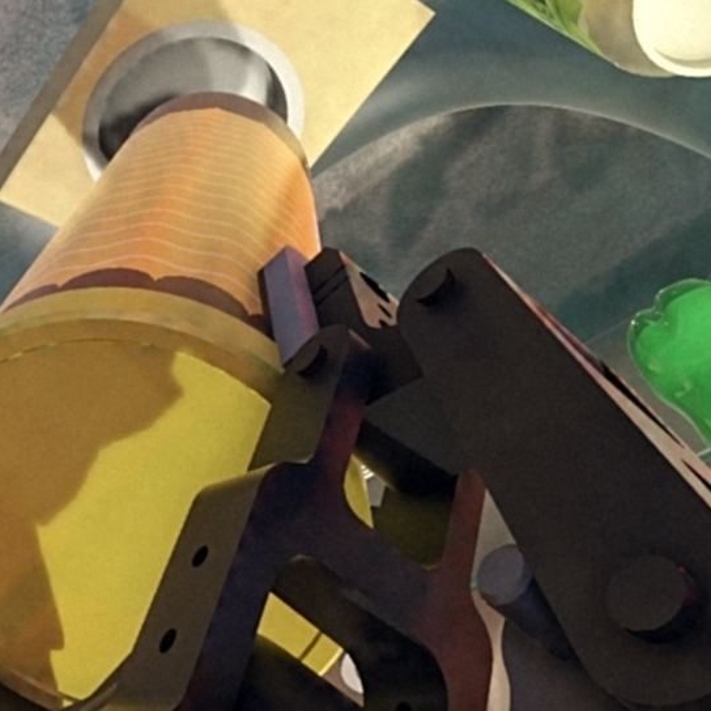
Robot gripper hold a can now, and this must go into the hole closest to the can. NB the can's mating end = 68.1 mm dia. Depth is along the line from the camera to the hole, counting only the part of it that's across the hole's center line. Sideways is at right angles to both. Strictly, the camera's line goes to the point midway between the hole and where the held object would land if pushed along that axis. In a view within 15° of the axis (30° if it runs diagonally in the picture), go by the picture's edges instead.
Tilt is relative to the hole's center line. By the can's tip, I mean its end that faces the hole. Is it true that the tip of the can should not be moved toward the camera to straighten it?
No
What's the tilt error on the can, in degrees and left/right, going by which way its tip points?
10° right
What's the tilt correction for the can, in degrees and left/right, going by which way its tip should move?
10° left
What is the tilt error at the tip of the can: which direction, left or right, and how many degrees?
Right, 10°
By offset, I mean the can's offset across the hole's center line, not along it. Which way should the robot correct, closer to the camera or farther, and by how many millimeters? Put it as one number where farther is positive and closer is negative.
-12.2 mm
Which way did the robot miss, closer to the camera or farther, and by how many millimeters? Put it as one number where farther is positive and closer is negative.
+12.2 mm
